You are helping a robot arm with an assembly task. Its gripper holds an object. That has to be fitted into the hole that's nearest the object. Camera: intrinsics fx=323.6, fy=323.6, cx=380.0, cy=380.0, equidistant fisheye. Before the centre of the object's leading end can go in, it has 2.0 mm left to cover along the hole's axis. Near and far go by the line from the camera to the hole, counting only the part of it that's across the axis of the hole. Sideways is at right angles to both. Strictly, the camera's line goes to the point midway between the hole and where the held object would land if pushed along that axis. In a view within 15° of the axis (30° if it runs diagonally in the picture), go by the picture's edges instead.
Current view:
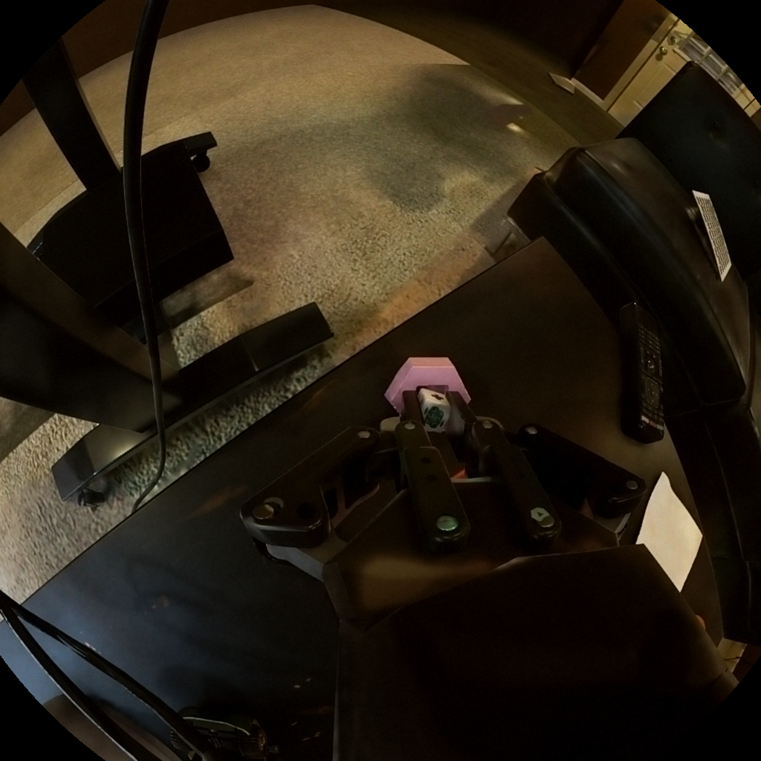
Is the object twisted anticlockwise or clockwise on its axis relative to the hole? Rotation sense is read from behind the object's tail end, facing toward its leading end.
clockwise

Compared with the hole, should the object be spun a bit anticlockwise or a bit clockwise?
anticlockwise

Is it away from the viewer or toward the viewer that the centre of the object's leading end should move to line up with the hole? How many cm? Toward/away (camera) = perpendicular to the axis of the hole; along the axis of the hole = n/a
0.0 cm
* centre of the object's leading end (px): (429, 403)
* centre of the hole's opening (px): (431, 400)
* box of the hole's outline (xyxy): [414, 384, 449, 416]
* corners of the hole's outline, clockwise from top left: (415, 385), (449, 384), (446, 415), (414, 416)
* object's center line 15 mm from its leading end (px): (433, 416)
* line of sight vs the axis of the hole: 25°
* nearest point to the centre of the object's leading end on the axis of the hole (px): (432, 402)
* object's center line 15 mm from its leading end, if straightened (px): (433, 416)
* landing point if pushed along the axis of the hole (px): (428, 402)
